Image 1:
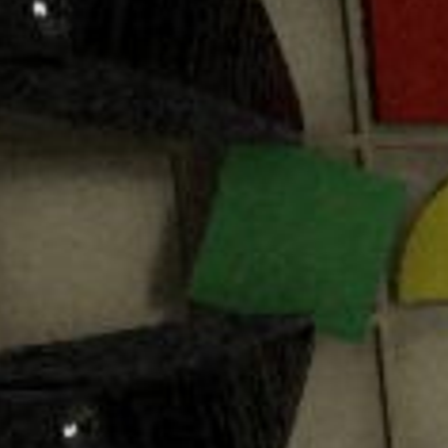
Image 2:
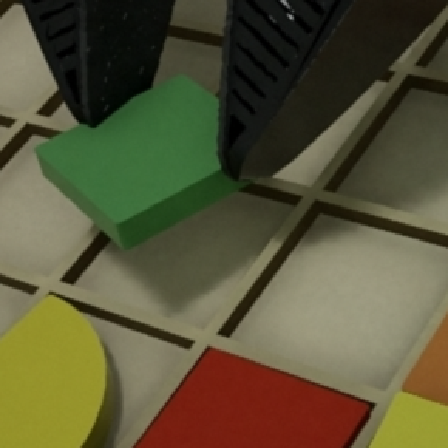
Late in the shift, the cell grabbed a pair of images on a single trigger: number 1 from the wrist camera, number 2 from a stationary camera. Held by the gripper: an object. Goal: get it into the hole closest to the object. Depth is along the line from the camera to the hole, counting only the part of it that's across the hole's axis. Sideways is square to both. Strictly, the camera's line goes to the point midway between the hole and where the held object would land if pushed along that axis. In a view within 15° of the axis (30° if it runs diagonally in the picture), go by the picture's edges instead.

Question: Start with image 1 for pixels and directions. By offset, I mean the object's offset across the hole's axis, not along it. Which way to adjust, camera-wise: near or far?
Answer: Far.

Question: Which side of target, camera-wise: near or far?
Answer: Near.

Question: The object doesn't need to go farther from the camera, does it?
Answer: Yes, it does.

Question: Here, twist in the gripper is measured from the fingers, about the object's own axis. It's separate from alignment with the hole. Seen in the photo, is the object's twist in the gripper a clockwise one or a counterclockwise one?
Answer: It's a clockwise twist.

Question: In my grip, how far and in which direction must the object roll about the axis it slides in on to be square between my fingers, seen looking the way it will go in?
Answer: 18° counterclockwise

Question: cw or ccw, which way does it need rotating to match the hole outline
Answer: ccw

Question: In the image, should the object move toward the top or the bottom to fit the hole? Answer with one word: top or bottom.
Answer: top

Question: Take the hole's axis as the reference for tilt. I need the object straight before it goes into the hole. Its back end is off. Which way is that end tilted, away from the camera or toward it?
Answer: Toward the camera.
